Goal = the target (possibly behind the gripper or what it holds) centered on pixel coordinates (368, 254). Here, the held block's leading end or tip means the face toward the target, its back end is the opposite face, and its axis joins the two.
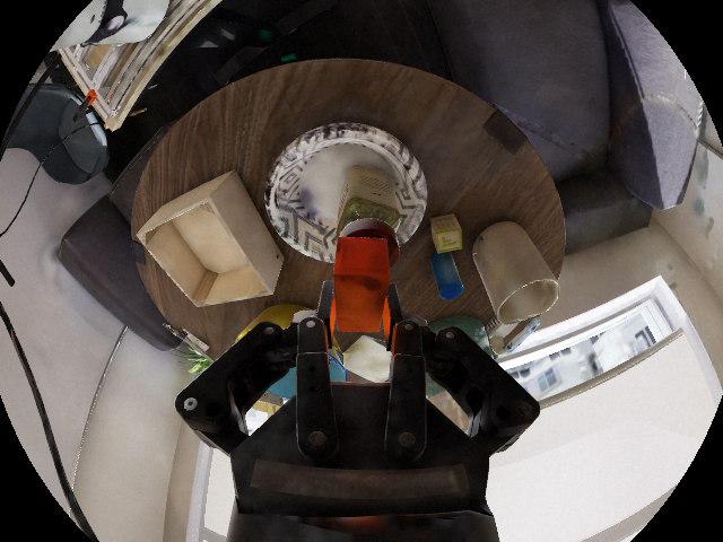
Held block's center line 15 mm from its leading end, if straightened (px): [360, 288]

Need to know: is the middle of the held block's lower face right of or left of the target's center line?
Left

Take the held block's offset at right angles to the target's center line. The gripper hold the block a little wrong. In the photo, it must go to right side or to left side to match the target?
Right side
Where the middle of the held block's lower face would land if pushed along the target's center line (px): [360, 254]
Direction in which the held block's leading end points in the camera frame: [0.01, -0.75, 0.66]
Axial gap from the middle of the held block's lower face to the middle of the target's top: 16.9 mm
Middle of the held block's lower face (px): [360, 270]

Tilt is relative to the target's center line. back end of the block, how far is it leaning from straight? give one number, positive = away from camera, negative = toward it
+5°

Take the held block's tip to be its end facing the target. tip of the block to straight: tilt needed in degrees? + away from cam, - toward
+5°
